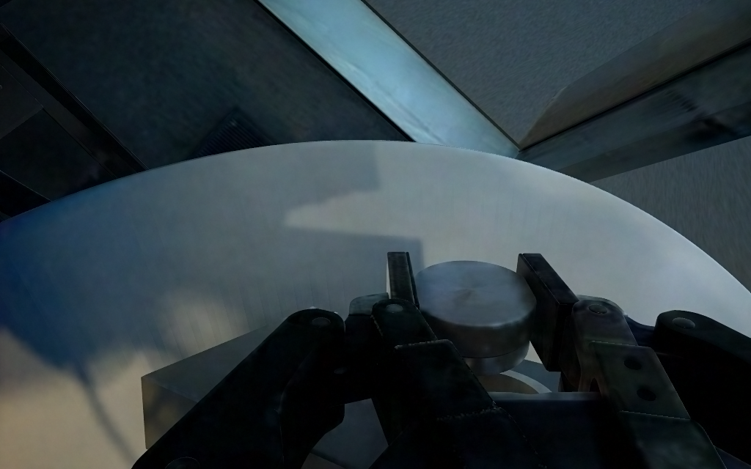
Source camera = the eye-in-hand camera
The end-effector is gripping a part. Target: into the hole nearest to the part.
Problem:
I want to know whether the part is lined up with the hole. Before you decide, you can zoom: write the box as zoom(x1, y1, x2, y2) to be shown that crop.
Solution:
zoom(330, 139, 660, 469)
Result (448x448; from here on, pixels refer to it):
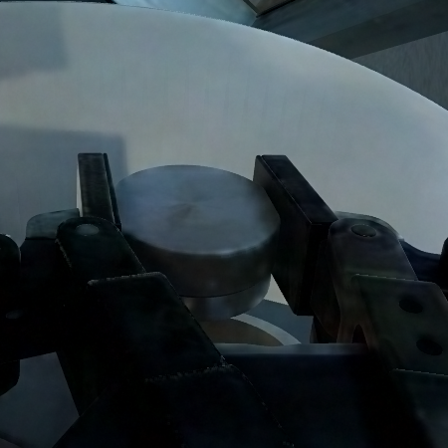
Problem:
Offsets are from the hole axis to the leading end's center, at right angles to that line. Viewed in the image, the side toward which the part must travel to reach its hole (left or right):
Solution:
Right
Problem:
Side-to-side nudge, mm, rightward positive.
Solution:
6 mm
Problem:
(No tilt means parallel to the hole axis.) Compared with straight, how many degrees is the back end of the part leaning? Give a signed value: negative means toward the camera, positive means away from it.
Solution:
-14°
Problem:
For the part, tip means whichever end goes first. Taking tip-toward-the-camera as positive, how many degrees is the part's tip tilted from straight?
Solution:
-14 degrees
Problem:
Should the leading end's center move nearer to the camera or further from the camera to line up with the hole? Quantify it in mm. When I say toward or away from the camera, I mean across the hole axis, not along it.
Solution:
3 mm further
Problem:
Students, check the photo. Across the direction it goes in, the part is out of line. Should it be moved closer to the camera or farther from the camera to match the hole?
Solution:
Farther
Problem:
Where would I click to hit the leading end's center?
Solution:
(187, 268)
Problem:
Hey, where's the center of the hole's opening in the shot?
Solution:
(206, 349)
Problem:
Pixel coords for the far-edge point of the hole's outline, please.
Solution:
(207, 313)
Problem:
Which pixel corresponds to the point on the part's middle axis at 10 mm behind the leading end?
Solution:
(189, 232)
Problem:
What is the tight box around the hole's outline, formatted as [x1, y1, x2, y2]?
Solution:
[123, 312, 293, 396]
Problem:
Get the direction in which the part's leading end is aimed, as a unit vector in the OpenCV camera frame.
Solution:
[0.02, 0.91, 0.42]
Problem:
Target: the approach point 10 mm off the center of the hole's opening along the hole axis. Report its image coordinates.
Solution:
(208, 312)
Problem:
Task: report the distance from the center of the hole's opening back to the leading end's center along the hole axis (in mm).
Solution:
22
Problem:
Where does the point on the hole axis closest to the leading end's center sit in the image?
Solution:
(212, 265)
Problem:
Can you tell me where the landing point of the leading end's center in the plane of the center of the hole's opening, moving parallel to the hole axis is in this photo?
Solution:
(182, 353)
